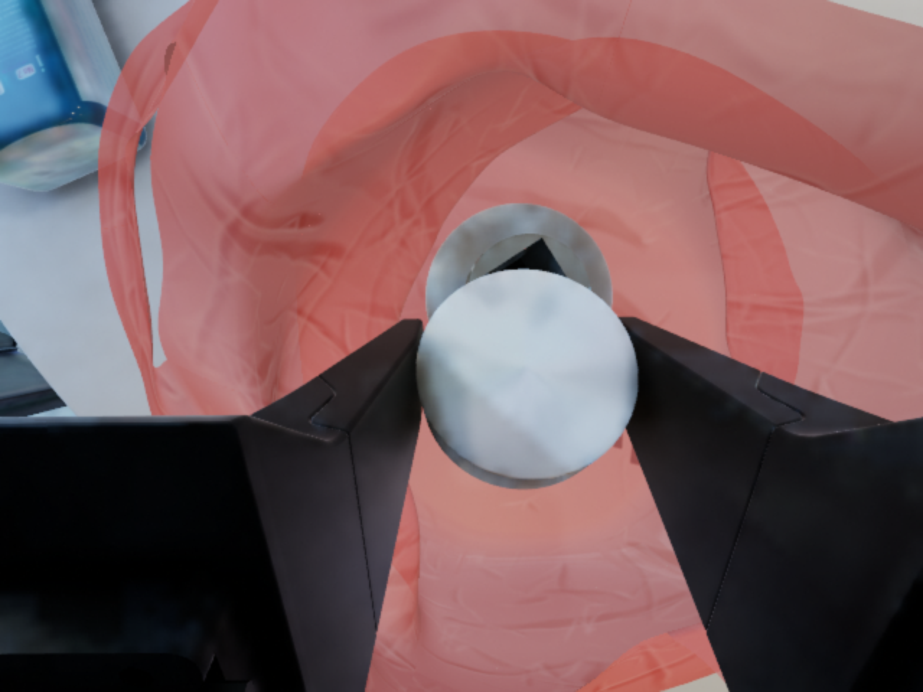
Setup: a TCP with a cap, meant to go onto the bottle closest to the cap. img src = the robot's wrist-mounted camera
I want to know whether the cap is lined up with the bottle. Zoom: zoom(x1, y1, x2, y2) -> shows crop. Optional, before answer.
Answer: zoom(240, 160, 670, 590)
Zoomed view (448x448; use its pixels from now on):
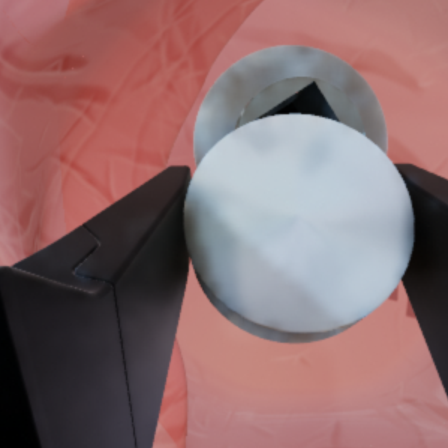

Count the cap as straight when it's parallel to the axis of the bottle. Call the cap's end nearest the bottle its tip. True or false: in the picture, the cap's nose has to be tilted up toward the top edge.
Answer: True

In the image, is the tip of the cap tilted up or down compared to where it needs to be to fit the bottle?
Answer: down

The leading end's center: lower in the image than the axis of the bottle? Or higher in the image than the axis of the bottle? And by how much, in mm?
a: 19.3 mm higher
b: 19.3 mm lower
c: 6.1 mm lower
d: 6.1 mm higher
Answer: b

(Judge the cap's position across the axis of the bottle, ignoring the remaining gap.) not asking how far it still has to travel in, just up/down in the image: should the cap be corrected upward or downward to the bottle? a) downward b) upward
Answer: b
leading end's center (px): (290, 238)
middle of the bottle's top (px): (300, 141)
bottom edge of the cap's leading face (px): (294, 343)
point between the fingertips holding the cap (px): (277, 190)
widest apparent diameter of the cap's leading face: 205 px
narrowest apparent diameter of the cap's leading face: 194 px
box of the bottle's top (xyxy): [236, 76, 364, 205]
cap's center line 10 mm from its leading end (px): (296, 222)
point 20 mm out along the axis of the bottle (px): (311, 139)
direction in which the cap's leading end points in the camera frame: [0.01, 0.36, 0.93]

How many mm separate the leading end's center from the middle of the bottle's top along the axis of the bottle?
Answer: Can't tell exactly from nearly end-on: roughly 21 to 36 mm. A look from the side would help.
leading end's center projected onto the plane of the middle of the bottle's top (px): (280, 221)
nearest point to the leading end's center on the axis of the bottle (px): (317, 138)
